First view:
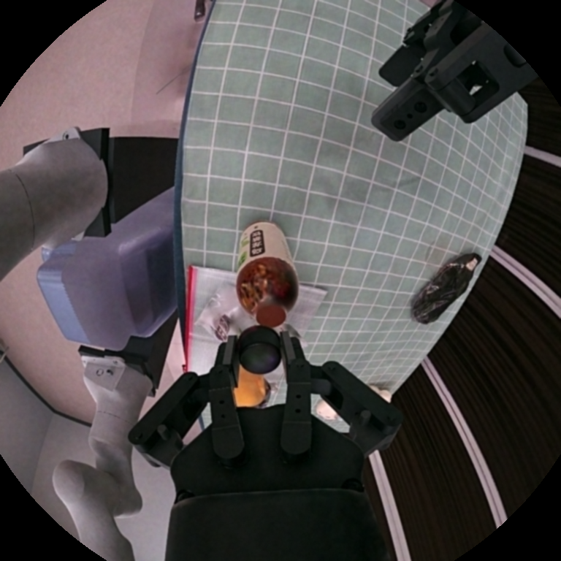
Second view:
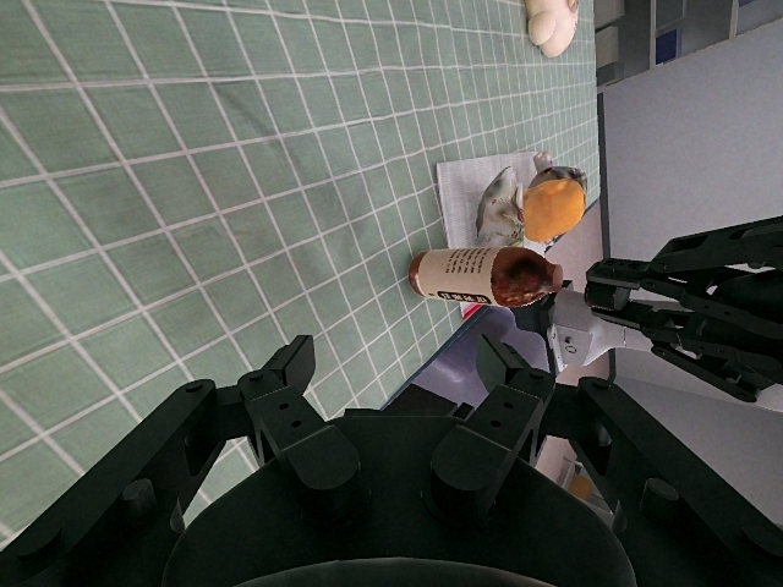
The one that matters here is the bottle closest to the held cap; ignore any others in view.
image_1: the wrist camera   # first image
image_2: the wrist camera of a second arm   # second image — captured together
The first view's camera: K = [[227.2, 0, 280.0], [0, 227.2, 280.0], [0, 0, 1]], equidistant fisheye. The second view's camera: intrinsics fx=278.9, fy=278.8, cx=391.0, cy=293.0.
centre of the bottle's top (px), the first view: (271, 317)
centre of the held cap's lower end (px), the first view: (259, 343)
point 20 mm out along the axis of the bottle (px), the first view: (273, 334)
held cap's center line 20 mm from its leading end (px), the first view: (260, 359)
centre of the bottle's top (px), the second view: (558, 278)
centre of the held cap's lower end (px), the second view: (594, 288)
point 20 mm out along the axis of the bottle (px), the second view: (583, 279)
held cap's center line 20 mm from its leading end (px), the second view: (621, 293)
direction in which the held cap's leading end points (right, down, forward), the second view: [-0.48, -0.21, 0.85]
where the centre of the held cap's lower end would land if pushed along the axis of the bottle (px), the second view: (560, 287)
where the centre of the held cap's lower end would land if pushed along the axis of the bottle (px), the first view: (257, 319)
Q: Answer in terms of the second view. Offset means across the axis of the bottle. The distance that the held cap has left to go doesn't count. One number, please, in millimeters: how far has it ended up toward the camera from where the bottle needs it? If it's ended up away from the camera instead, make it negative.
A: -8.5 mm
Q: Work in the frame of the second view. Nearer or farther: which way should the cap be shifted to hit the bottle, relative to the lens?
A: Nearer
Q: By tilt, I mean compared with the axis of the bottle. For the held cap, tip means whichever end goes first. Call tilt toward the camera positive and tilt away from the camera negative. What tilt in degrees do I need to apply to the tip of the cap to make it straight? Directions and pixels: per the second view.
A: +11°
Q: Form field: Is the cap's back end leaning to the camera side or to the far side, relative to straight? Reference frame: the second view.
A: The back end leans 11° to the camera side.
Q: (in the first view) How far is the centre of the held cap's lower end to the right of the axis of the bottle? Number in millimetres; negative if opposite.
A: -11.5
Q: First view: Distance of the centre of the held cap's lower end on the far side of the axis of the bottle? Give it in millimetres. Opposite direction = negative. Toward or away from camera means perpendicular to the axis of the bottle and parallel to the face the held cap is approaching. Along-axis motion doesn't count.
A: 1.6
